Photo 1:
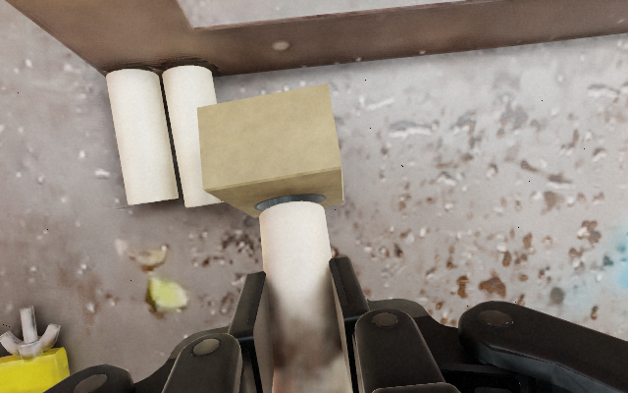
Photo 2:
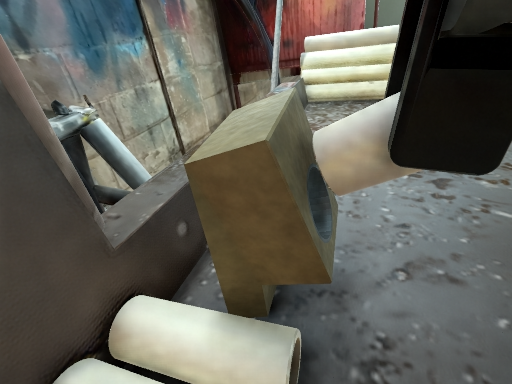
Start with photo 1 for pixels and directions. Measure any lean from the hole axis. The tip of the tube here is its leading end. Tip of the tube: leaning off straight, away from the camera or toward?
Away
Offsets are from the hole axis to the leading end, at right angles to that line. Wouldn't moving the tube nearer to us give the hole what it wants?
No
